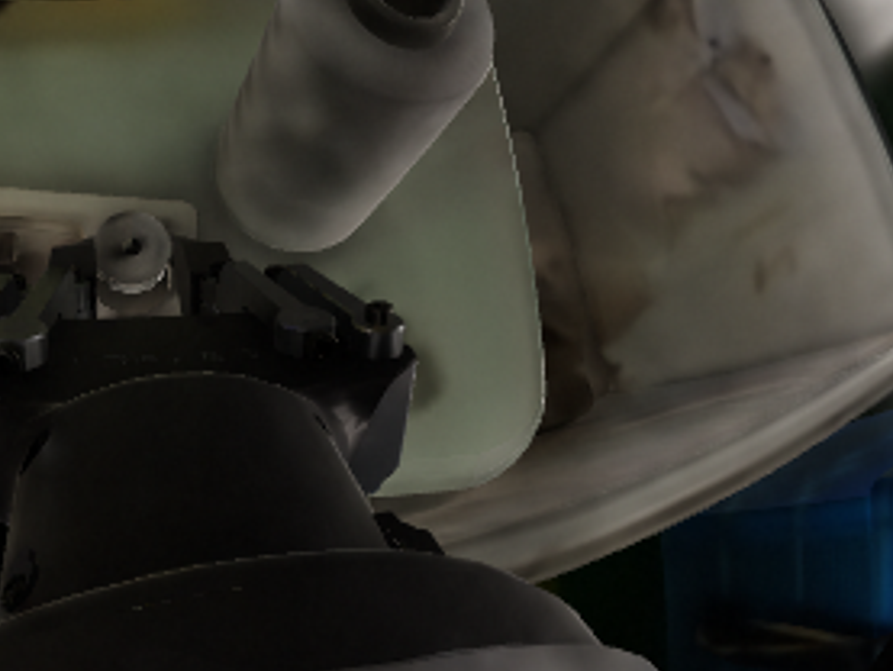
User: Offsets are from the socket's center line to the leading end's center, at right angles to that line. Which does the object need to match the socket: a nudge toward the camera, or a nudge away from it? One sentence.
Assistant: It needs a nudge toward the camera.
